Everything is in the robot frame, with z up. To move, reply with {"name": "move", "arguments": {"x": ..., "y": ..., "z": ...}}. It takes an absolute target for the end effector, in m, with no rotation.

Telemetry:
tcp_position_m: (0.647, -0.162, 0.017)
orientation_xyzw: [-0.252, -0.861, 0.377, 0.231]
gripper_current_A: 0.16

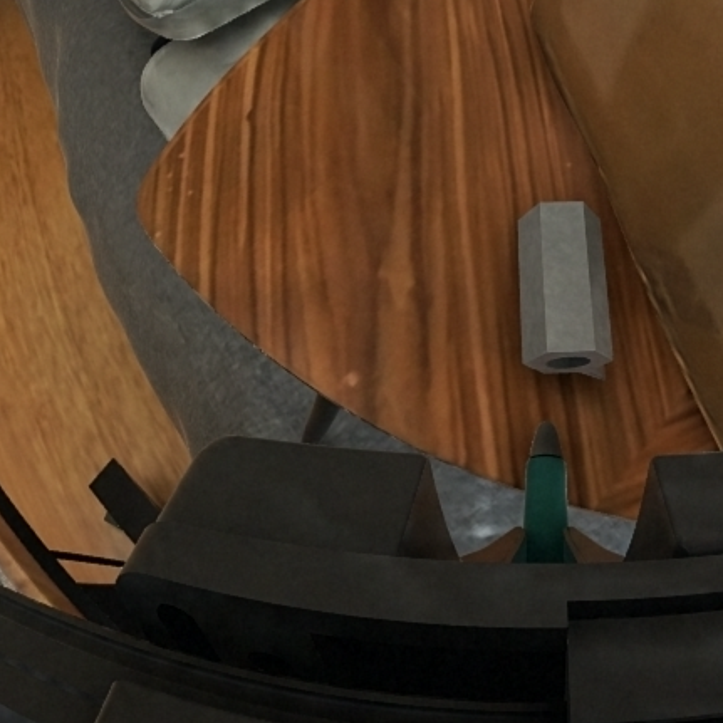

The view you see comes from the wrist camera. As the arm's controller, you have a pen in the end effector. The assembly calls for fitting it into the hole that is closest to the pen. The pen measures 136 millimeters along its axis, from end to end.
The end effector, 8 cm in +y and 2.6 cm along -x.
{"name": "move", "arguments": {"x": 0.621, "y": -0.082, "z": 0.017}}
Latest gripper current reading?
0.16 A
